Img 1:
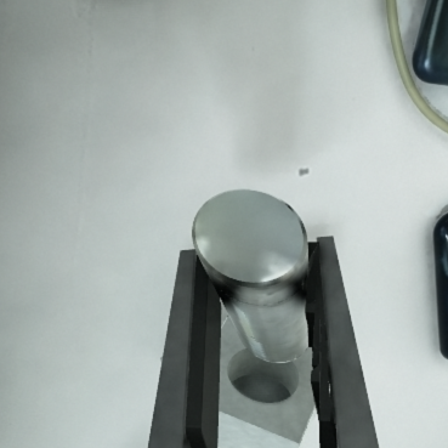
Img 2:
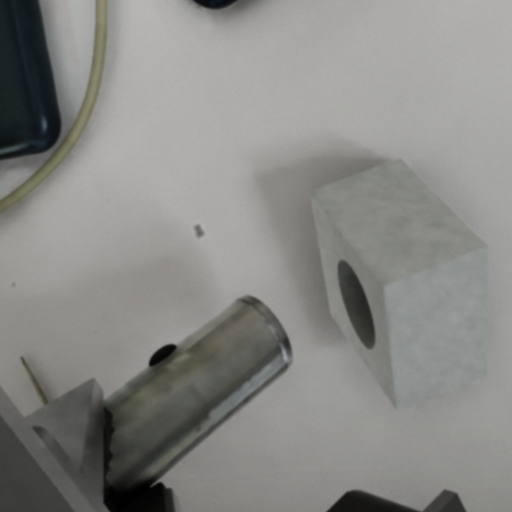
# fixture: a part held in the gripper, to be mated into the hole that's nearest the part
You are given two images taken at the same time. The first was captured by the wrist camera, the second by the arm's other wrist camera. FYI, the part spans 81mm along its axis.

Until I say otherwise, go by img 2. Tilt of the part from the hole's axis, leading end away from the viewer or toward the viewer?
Away

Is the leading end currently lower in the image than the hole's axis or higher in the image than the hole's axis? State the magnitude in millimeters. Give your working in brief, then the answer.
Leading end at (265, 333), hole at (356, 305)
Gap along the axis ≈ 23.7 mm
Pushed straight in, it lands at (353, 299)
Its miss has a component of 6.7 px toward the top of the picture
Scale that way ≈ 4.04 px/mm
Offset = 6.7 / 4.04 = 1.7 mm
Answer: 1.7 mm higher
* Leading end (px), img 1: (274, 332)
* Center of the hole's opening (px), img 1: (263, 373)
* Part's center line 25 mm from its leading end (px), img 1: (270, 308)
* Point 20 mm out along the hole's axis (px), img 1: (268, 340)
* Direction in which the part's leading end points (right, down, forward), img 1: [0.10, 0.30, 0.95]
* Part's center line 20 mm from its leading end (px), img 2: (203, 380)
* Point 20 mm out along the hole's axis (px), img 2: (282, 334)
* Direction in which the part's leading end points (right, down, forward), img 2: [0.72, -0.58, 0.38]
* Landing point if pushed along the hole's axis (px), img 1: (267, 372)

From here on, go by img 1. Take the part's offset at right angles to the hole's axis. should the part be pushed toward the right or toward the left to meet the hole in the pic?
toward the left

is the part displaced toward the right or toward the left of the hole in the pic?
toward the right
